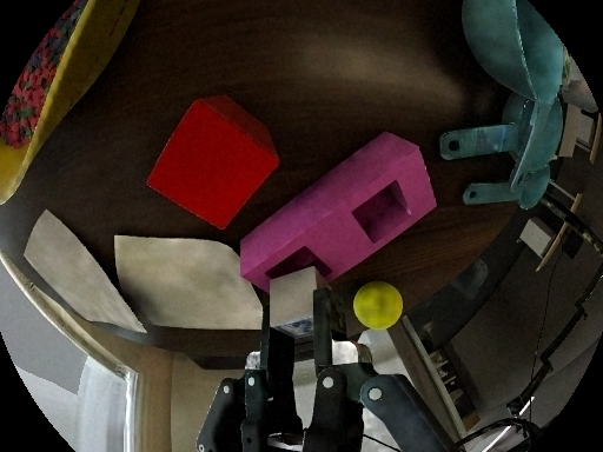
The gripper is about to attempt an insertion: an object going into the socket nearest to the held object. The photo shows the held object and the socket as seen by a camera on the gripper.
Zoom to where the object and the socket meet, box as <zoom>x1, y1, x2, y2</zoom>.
<zoom>210, 200, 360, 350</zoom>
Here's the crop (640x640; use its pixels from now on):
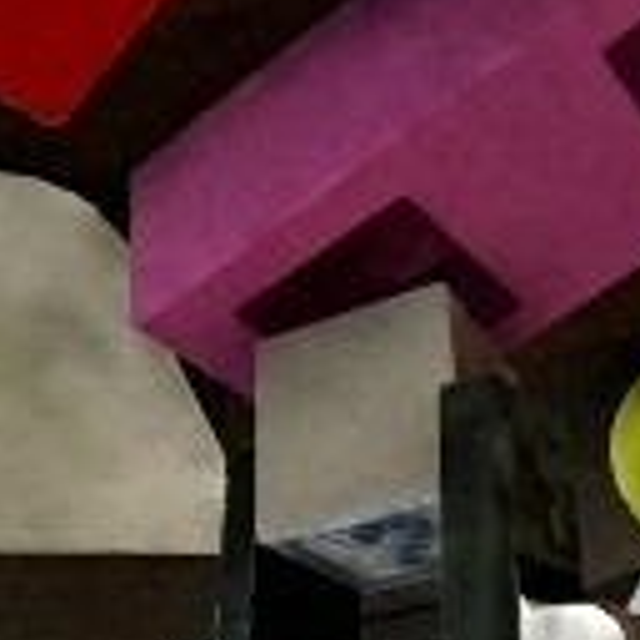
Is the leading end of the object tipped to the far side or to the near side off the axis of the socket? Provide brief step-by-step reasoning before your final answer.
Leading end at (392, 358)
20 mm back along its center line: (407, 492)
If it were straight, that would be at (425, 479)
The difference has a component of 9.2 px to the far side
At about 3.96 px/mm, that's 9.2 / 3.96 = 2.3 mm
Its rear end leans asin(2.3 / 20) = 7° that way, so its leading end points to the near side
=> near side
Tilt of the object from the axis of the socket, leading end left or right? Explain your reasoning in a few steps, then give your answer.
Leading end at (392, 358)
20 mm back along its center line: (407, 492)
If it were straight, that would be at (425, 479)
The difference has a component of 20.6 px left
At about 8.0 px/mm, that's 20.6 / 8.0 = 2.6 mm
Its rear end leans asin(2.6 / 20) = 7° that way, so its leading end points right
=> right
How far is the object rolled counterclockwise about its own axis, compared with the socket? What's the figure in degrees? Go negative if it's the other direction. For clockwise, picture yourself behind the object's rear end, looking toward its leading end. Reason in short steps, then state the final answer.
Across its leading end, its midline runs from (306, 386) to (483, 328)
Matched to the socket, that would run from (316, 392) to (475, 321)
So it's rolled about 10° clockwise
=> -10
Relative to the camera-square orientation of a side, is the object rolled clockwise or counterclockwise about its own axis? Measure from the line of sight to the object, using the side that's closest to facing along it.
counterclockwise
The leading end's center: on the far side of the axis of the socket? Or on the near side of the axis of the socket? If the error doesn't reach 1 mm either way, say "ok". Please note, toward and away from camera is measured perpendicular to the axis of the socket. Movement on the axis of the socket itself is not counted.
far side
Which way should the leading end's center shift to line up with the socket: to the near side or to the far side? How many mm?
near side, 6.6 mm
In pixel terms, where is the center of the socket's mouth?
(384, 311)
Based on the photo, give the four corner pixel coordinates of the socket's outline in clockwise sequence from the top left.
(229, 313), (403, 191), (526, 305), (368, 405)
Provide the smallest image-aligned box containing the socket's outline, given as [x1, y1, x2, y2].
[229, 191, 526, 405]
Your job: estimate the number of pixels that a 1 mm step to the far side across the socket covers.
4.9
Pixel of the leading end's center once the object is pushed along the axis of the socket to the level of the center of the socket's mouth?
(387, 342)
